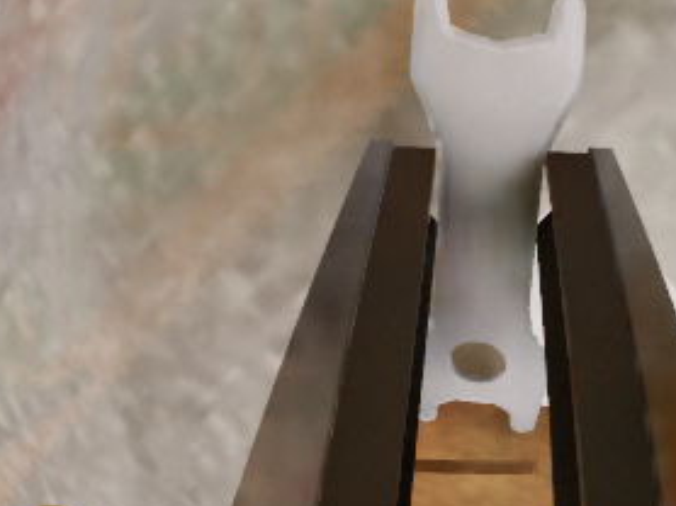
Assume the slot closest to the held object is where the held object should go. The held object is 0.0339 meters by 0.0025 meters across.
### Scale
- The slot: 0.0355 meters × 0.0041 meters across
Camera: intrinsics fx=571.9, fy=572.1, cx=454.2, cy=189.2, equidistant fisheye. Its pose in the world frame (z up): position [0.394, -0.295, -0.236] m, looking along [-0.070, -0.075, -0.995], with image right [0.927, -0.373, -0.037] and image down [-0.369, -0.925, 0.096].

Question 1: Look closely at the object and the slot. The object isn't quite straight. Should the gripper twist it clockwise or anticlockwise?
anticlockwise
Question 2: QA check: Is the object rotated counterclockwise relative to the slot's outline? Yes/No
No
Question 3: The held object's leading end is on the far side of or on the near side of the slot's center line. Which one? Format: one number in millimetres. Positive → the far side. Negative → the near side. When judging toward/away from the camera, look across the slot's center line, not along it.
8.4
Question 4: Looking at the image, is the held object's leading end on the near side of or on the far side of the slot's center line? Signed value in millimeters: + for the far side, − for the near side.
8.4
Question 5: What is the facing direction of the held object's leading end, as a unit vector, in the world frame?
[-0.38, -0.84, -0.37]
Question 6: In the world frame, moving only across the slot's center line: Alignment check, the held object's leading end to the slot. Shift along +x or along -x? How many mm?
-x, 1.6 mm
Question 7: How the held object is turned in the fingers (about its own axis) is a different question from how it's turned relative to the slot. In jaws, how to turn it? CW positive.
-6°
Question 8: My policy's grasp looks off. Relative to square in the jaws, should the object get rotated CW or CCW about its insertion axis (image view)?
CCW
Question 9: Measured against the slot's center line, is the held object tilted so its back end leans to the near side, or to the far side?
Far side
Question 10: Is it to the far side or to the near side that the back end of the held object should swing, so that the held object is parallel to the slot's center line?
Near side
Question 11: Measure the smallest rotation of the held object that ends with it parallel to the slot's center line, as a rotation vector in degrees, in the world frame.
[8, -4, 1]
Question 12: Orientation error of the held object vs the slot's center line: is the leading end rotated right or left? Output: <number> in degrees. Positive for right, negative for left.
-1
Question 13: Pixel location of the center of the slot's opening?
(471, 467)
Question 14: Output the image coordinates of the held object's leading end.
(472, 425)
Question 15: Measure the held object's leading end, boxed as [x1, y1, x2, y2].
[418, 414, 528, 435]
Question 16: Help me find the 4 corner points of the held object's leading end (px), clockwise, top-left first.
(420, 414), (528, 428), (528, 435), (418, 421)
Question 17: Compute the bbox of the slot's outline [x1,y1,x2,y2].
[402, 458, 537, 473]
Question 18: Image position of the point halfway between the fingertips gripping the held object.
(489, 199)
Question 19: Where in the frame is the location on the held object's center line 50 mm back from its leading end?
(484, 269)
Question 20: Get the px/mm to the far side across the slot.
3.3
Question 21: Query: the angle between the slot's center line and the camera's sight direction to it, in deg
26°
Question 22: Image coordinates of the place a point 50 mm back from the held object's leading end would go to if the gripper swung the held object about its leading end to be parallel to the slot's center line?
(480, 293)
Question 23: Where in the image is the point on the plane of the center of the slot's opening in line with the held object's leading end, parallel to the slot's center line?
(472, 440)
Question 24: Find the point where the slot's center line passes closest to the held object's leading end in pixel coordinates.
(472, 453)
